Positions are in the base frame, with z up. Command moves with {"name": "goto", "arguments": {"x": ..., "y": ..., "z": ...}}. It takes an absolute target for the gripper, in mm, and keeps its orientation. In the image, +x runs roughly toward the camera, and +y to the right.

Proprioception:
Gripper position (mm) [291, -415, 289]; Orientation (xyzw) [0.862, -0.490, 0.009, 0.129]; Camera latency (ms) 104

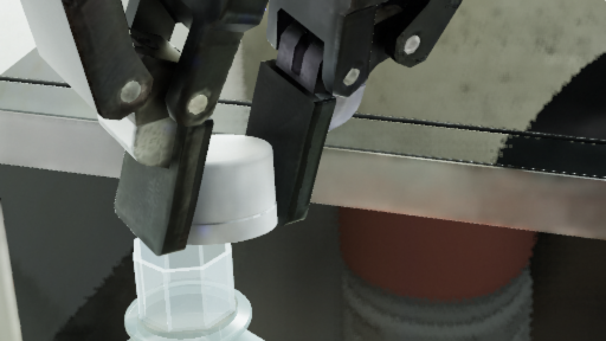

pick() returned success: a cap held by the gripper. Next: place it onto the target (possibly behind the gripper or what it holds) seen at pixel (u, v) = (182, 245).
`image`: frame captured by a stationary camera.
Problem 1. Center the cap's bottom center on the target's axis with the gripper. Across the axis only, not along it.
{"name": "goto", "arguments": {"x": 291, "y": -423, "z": 289}}
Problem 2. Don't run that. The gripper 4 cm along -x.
{"name": "goto", "arguments": {"x": 251, "y": -415, "z": 289}}
